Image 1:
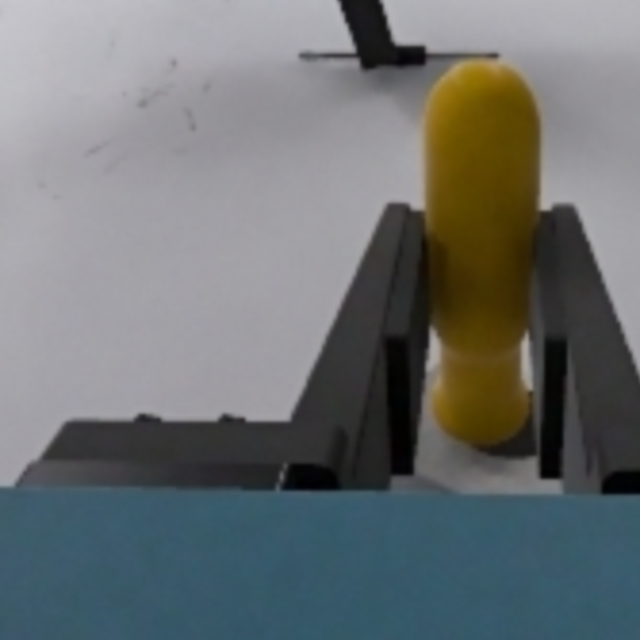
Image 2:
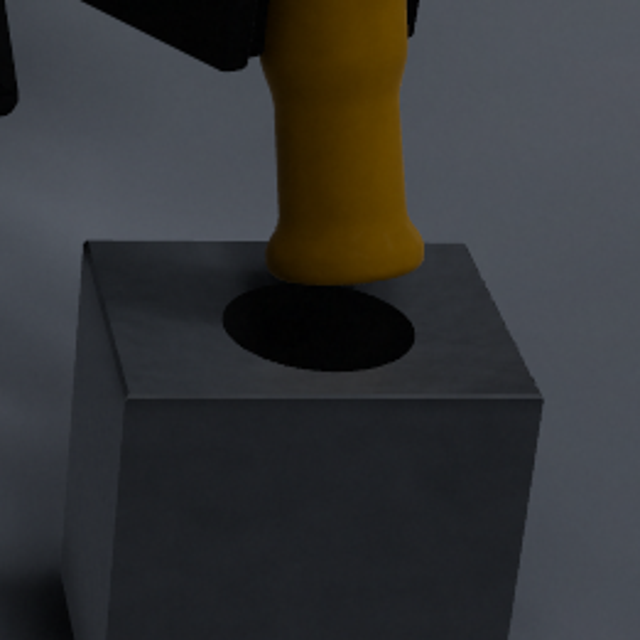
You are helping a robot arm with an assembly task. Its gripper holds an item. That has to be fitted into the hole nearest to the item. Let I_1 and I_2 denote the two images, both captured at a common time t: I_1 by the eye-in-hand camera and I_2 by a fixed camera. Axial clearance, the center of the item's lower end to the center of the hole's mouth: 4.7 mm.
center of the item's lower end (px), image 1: [480, 407]
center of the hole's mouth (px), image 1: [510, 420]
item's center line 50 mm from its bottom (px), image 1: [481, 213]
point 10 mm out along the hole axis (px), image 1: [513, 379]
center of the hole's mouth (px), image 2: [318, 326]
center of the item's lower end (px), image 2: [345, 270]
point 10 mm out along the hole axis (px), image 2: [326, 250]
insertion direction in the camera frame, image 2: [-0.08, 0.88, 0.47]
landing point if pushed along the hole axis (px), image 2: [341, 305]
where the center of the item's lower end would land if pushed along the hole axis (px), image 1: [479, 427]

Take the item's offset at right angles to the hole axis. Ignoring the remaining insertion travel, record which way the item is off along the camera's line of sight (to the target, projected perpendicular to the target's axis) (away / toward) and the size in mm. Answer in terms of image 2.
Away, 6 mm

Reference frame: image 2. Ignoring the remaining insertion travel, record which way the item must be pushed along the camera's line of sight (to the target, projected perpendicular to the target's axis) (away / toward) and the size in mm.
Toward, 6 mm

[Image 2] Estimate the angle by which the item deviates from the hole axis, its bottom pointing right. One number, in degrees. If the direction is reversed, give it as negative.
9.4

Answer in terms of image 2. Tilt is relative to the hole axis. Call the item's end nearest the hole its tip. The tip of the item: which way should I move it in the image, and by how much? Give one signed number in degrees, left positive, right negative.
9.4°

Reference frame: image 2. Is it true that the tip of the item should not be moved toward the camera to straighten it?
Yes

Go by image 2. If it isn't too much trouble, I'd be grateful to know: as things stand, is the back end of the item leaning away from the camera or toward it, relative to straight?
Away

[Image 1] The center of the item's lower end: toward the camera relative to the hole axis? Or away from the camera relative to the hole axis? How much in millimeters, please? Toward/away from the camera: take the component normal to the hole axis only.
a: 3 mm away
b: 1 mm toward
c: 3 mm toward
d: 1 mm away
c

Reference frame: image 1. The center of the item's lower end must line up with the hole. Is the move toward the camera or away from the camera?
away
